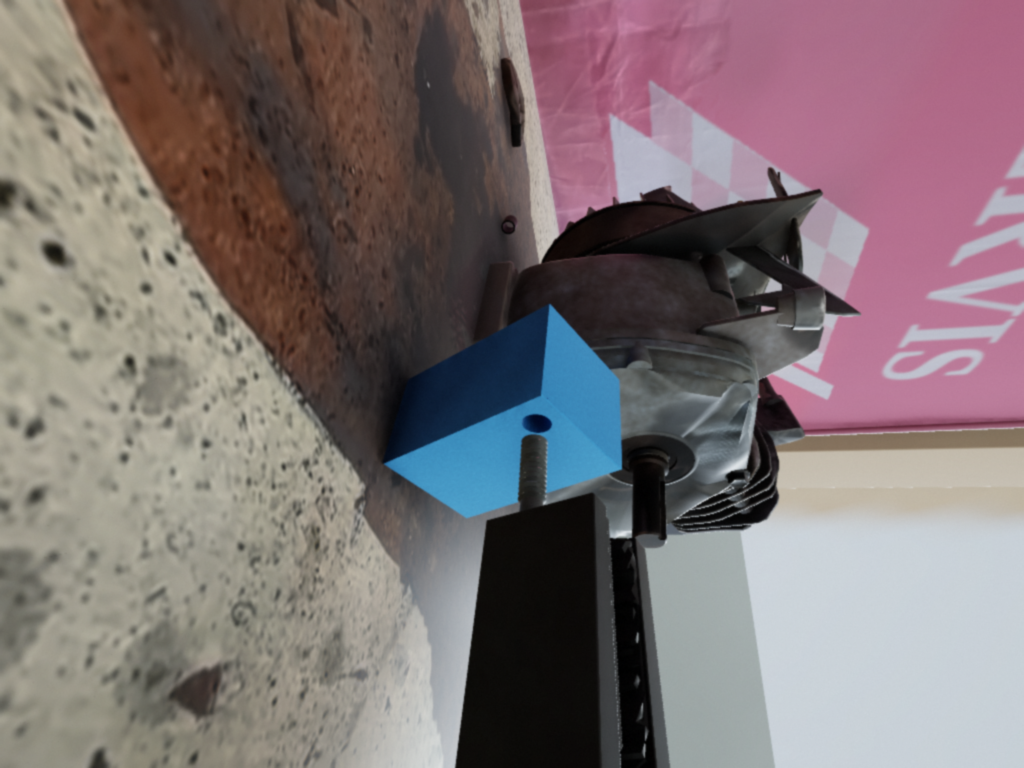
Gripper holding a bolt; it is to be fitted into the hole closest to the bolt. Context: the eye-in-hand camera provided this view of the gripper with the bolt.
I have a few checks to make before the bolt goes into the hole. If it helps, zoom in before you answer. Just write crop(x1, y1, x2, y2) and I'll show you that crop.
crop(400, 350, 630, 580)
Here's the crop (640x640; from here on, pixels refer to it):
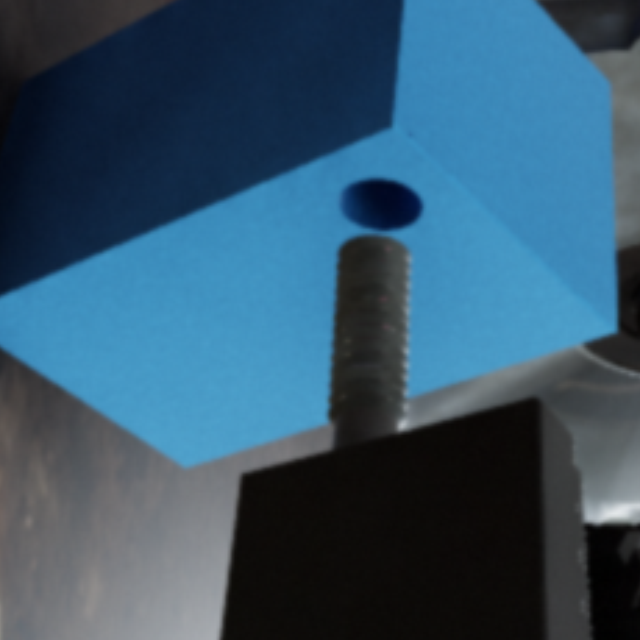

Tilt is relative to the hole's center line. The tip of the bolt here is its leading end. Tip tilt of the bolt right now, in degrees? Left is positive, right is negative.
+2°
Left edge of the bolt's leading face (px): (337, 254)
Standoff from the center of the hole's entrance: 13.6 mm

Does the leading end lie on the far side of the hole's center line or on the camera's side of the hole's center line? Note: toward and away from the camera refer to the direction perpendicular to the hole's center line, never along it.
Camera's side
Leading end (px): (374, 256)
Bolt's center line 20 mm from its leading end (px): (367, 423)
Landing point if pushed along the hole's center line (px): (383, 157)
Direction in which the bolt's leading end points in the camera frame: [0.06, -0.74, 0.67]
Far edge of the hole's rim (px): (377, 230)
